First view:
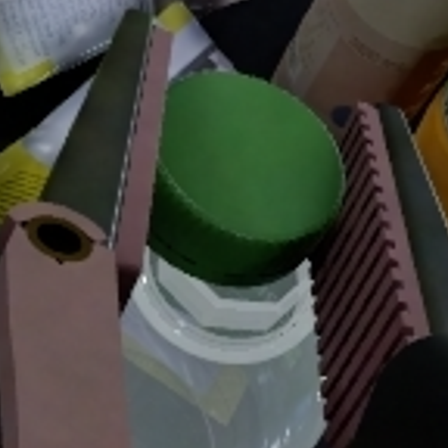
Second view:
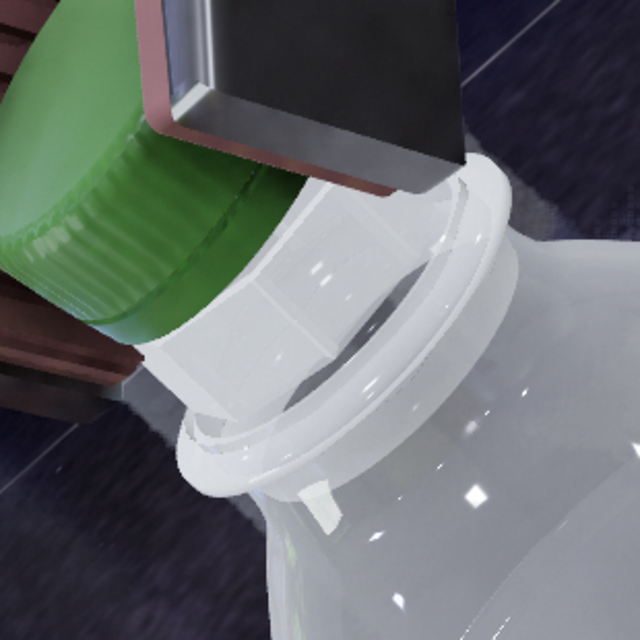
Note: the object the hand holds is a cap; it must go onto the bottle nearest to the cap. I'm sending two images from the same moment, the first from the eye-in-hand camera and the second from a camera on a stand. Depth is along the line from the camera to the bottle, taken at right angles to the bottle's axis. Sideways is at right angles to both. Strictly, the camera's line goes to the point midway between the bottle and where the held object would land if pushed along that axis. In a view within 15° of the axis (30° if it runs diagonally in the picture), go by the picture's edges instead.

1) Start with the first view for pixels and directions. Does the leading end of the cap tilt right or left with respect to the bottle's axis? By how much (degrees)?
1.5° left
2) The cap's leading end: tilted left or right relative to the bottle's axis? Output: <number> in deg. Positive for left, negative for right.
1.5
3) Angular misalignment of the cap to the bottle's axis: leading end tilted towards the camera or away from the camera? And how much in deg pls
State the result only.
11.5° towards
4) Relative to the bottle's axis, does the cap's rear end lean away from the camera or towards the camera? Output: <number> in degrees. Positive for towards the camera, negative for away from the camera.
-11.5
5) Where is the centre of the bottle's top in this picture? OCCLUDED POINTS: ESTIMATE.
(247, 238)
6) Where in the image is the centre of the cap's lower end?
(219, 197)
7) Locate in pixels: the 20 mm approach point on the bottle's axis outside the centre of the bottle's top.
(287, 178)
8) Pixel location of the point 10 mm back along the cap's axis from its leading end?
(245, 157)
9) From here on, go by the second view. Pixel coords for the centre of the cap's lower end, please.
(228, 157)
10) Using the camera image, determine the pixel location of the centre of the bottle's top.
(237, 221)
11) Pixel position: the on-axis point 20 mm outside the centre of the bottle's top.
(31, 21)
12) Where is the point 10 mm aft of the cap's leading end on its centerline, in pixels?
(108, 79)
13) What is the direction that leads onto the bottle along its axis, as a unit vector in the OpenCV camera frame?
[0.66, 0.62, 0.41]
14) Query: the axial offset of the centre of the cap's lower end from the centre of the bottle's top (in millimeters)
5
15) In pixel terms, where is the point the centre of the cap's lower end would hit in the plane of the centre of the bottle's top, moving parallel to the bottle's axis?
(282, 210)
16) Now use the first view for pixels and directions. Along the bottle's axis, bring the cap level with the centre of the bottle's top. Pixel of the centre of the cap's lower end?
(210, 213)
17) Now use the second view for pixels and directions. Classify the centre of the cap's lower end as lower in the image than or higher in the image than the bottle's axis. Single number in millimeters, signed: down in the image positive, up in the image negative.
-3
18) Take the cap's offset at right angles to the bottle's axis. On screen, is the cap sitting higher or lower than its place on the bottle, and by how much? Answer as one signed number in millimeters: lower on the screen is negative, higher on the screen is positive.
+3 mm
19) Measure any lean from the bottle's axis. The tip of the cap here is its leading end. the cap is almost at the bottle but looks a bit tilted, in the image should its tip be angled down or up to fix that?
its tip should be angled down.
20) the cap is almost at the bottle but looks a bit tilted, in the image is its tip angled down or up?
its tip is angled up.
